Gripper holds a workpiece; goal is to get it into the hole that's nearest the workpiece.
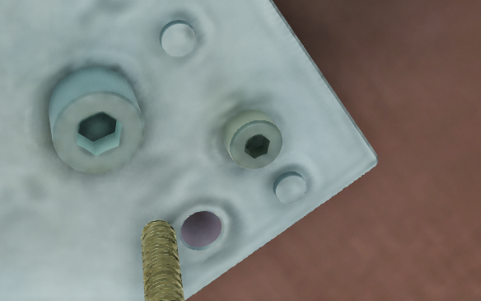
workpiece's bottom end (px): [158, 231]
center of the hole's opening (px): [201, 230]
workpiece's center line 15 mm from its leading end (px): [163, 290]
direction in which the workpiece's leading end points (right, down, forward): [-0.07, -0.28, 0.96]
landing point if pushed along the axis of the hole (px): [147, 197]
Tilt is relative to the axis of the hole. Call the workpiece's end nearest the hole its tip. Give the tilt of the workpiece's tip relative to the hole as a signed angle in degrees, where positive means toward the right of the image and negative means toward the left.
+6°
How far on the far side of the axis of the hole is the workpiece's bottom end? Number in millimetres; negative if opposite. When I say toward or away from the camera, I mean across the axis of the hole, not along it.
-9
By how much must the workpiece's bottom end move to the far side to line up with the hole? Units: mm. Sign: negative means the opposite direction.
9
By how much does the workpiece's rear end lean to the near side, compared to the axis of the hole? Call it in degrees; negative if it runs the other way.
7
